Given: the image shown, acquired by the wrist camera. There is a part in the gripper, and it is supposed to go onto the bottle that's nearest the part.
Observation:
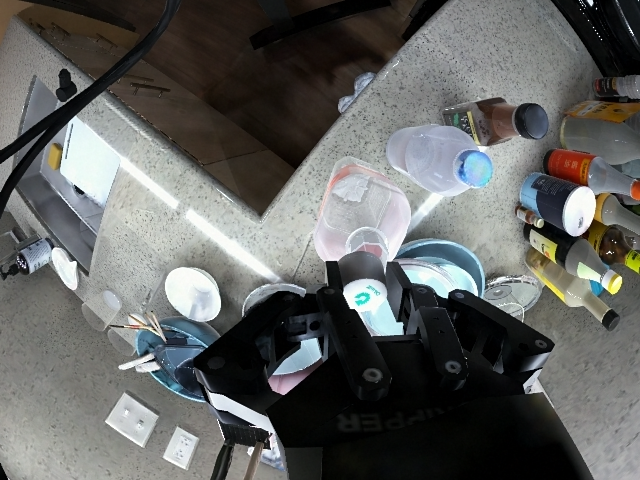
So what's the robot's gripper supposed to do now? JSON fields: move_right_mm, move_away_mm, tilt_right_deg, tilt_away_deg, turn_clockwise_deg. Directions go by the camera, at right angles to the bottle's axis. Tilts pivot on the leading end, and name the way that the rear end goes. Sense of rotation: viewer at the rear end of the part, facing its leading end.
{"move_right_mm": 8.3, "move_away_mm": -2.4, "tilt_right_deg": -1, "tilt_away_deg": -15, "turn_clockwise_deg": 0}

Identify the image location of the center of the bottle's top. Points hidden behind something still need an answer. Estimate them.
(369, 260)

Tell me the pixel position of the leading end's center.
(358, 270)

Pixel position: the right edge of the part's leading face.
(383, 265)

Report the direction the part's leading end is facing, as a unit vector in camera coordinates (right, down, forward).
[0.00, -0.59, 0.81]

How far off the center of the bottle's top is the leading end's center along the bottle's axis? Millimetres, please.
6.6 mm

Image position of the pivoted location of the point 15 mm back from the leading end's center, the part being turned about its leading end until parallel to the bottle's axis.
(359, 281)

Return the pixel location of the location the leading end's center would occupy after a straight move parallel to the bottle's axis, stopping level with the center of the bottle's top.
(357, 265)

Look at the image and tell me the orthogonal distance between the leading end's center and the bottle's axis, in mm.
8.6
